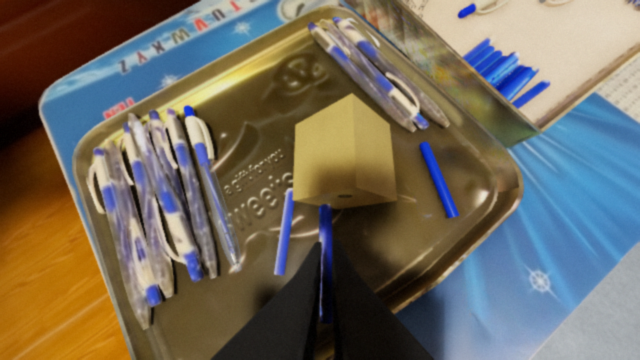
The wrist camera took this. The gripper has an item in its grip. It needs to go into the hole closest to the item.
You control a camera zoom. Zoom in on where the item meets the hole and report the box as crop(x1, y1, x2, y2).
crop(270, 170, 370, 270)
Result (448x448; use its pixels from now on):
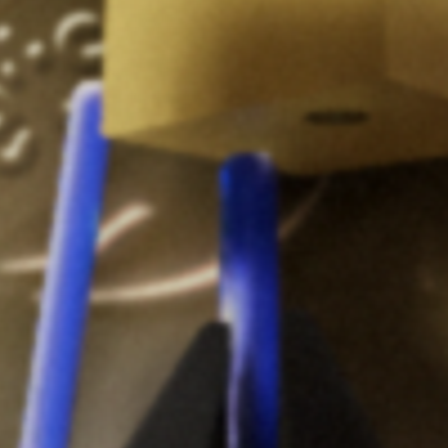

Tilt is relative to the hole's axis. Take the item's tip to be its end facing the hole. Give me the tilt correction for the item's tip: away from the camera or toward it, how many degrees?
Away from the camera, 9°

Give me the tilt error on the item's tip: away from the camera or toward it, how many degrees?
Toward the camera, 9°
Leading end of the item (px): [248, 152]
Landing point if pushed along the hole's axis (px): [248, 119]

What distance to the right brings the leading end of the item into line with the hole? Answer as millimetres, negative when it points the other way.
10

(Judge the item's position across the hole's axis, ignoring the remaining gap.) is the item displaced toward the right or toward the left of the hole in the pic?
toward the left
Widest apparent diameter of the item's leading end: 54 px
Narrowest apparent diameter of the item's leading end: 2 px
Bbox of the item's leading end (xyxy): [221, 151, 275, 153]
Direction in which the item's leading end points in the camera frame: [0.00, -0.99, 0.14]
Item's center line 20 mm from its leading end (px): [249, 328]
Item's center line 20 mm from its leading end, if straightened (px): [249, 330]
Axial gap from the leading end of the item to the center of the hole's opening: 4 mm

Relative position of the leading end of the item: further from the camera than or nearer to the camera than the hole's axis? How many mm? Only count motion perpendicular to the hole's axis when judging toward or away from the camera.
Hard to tell from this view: somewhere between 2 mm nearer and 8 mm further. I'd look again from closer, or from another side.
